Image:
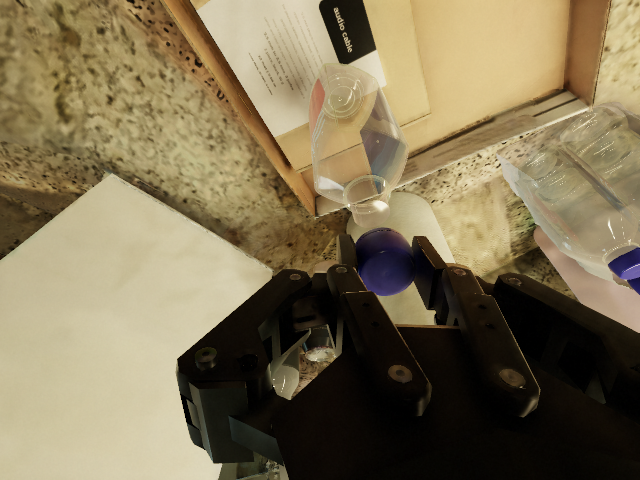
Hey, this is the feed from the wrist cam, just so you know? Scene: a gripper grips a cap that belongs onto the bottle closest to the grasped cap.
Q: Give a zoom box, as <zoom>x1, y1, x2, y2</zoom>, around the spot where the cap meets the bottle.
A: <zoom>290, 180, 430, 320</zoom>
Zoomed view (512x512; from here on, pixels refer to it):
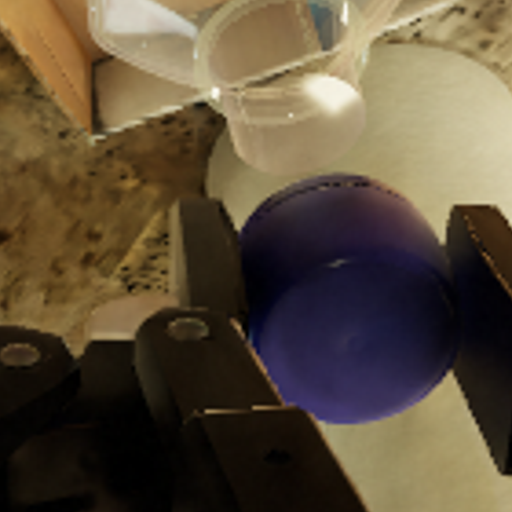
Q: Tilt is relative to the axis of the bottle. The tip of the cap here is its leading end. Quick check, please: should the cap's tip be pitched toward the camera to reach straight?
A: Yes
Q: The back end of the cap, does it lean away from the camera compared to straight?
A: No
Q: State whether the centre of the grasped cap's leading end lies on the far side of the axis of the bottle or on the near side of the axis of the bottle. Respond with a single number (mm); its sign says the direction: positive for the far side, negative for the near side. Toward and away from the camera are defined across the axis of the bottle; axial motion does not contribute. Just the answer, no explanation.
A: -3
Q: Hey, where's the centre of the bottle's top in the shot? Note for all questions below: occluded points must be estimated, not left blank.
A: (298, 127)
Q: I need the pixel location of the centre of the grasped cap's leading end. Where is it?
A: (330, 260)
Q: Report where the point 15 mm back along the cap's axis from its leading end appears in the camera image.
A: (347, 316)
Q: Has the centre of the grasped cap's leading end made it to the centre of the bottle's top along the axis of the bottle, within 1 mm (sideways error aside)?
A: No
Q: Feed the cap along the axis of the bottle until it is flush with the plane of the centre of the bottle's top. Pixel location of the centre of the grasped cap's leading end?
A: (292, 113)
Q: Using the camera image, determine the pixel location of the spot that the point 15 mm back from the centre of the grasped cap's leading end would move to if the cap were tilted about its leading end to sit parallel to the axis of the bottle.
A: (351, 341)
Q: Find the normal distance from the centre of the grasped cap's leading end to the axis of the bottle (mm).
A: 3 mm
